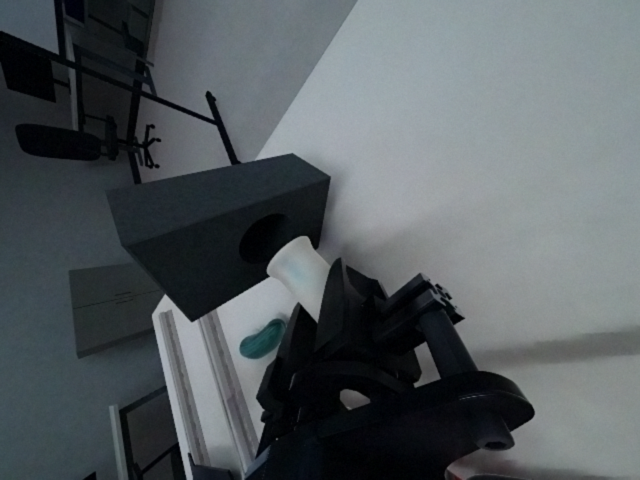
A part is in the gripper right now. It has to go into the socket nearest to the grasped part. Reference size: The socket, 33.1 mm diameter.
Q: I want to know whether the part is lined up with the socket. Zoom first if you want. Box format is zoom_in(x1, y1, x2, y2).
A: zoom_in(220, 150, 360, 290)
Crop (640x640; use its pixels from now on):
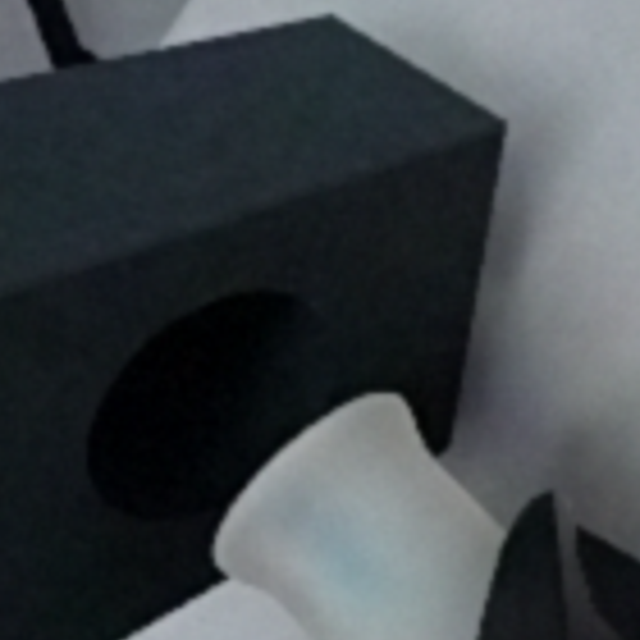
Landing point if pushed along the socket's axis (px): (267, 433)
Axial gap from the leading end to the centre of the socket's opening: 9.4 mm
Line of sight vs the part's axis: 72°
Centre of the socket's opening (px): (224, 412)
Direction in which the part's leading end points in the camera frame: [-0.69, -0.68, 0.25]
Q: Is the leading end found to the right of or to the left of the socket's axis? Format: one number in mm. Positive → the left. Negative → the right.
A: -2.0
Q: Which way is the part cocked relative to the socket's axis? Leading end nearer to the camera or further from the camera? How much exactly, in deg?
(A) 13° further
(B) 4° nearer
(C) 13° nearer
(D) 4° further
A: C
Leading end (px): (310, 479)
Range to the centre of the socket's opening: 10.5 cm
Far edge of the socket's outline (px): (278, 467)
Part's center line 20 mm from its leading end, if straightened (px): (416, 590)
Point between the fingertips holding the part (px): (522, 635)
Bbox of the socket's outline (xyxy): [86, 290, 338, 520]
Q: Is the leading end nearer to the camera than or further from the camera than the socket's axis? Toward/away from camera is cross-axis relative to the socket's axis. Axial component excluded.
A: Further
